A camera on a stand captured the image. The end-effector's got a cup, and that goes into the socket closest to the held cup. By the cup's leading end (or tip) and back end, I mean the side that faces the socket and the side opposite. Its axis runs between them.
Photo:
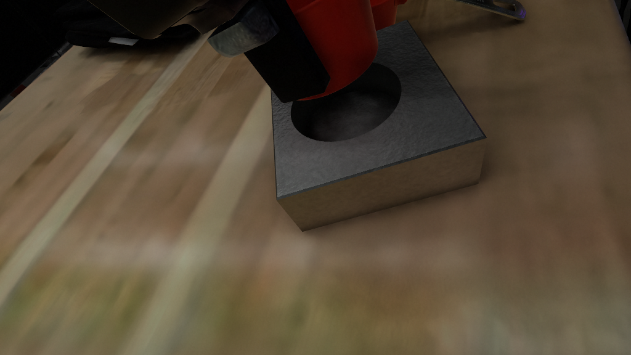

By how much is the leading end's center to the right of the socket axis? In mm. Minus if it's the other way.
-3.4
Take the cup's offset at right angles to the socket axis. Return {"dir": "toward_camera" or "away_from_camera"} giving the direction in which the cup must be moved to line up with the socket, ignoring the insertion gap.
{"dir": "toward_camera"}
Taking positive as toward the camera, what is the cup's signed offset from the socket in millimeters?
-10.6 mm
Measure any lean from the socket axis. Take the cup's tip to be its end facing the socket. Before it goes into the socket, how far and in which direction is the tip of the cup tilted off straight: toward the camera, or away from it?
4.7° toward the camera
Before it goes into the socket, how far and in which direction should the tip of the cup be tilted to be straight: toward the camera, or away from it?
4.7° away from the camera
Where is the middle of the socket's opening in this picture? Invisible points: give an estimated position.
[343, 98]
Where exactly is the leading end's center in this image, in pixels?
[324, 66]
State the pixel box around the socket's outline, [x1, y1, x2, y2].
[290, 61, 401, 141]
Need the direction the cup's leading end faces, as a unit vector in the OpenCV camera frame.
[0.37, 0.60, 0.71]
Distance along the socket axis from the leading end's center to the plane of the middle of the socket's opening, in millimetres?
12.3 mm
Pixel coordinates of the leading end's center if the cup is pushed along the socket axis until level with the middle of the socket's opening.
[332, 87]
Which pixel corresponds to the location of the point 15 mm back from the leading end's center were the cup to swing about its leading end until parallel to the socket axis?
[314, 36]
